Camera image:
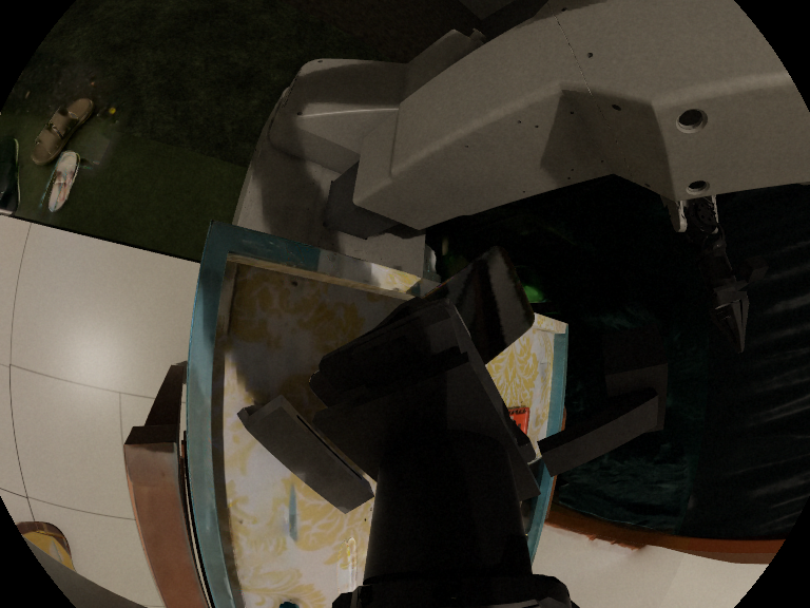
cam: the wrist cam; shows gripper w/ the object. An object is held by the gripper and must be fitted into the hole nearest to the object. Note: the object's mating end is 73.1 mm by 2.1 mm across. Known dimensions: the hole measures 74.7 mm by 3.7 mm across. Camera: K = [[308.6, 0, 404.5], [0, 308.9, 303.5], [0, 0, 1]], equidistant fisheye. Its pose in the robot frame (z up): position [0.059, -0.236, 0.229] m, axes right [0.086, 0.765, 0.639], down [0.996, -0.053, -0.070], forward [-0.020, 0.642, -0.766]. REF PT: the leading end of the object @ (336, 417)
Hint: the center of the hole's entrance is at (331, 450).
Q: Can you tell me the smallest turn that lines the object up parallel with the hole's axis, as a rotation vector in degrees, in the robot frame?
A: [-4, -2, -1]
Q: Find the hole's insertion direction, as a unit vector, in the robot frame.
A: [0.49, -0.76, -0.42]
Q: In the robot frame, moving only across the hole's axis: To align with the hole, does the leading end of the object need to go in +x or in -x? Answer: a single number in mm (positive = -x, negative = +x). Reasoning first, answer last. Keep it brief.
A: Move down in the image ≈ 17.2 mm, along [0.83, 0.27, 0.48]
Move away from the camera ≈ -1.4 mm, along [0.25, 0.59, -0.77]
x: 17.2 × 0.83 + -1.4 × 0.25 = 13.9 mm
=> -13.9
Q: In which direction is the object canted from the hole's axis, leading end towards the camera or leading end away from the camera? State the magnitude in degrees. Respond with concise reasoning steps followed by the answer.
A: If it were straight, the object would be seen about 78° from end-on
It's seen about 74° from end-on
Its tail end leans 78 - 74 = 4° towards the camera, so its leading end points away from the camera
=> 4° away
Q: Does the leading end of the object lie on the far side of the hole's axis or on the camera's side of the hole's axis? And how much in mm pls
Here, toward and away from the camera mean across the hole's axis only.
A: Unclear from this view: probably between 8.0 mm to the camera's side and 3.0 mm to the far side. I'd look again from closer, or from another side.
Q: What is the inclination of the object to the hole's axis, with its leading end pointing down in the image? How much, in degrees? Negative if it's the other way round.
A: -1
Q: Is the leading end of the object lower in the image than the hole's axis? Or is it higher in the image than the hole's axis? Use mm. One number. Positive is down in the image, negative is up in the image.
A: -17.2
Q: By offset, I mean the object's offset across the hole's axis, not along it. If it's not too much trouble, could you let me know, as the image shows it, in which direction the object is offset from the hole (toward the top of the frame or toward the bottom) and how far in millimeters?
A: Toward the top of the frame, 17.2 mm
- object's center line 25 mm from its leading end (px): (365, 398)
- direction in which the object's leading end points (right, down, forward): [-0.81, 0.57, -0.10]
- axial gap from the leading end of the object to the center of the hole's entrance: 16.8 mm
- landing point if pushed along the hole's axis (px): (317, 430)
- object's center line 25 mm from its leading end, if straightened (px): (365, 397)
